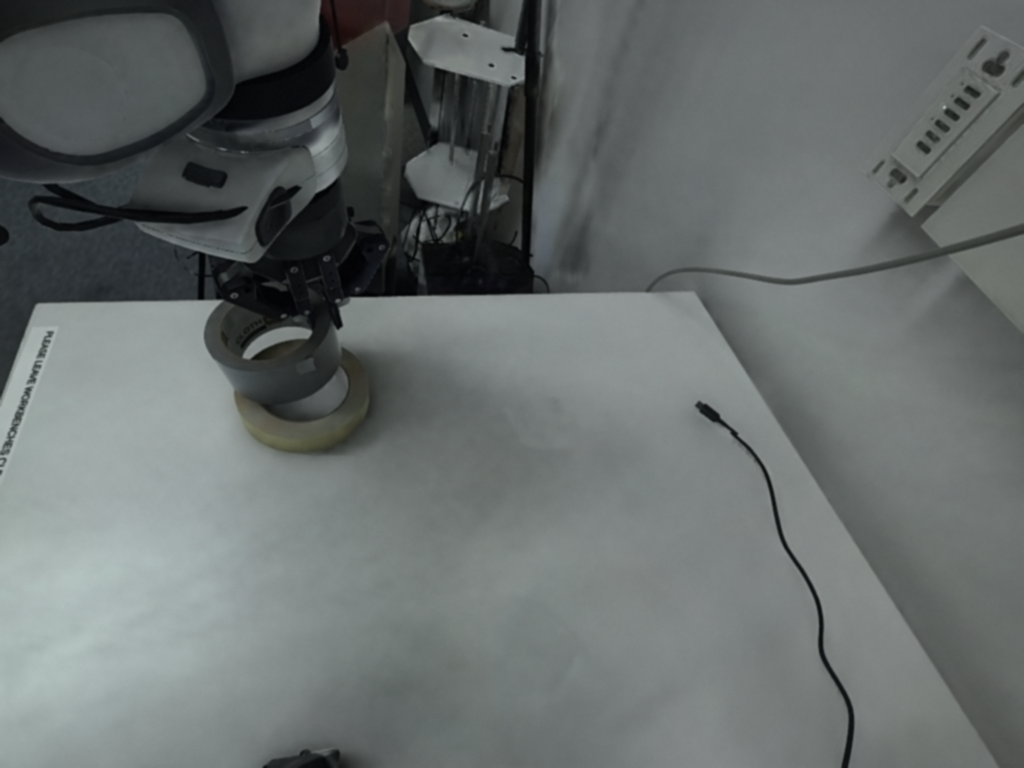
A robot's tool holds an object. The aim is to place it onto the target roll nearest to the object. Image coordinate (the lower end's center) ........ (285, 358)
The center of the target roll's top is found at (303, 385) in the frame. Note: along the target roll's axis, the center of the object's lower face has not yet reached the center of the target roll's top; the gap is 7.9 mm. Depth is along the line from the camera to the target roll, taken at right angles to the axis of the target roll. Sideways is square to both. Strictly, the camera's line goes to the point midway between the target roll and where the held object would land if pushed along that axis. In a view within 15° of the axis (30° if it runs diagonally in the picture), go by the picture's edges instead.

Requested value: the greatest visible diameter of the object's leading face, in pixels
117 px
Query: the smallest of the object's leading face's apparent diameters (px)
84 px
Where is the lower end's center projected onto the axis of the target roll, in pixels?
(303, 380)
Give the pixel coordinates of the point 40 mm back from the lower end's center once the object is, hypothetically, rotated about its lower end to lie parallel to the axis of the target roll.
(279, 329)
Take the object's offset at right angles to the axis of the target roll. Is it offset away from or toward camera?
Away
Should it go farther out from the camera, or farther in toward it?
Farther in toward the camera, 29 mm.
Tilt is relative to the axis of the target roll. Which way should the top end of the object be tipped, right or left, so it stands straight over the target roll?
It should be tipped right.
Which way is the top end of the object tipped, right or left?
It's tipped left.
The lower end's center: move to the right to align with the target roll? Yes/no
Yes
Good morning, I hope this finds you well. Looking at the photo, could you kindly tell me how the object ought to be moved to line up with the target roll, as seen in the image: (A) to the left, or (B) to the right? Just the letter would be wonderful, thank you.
B
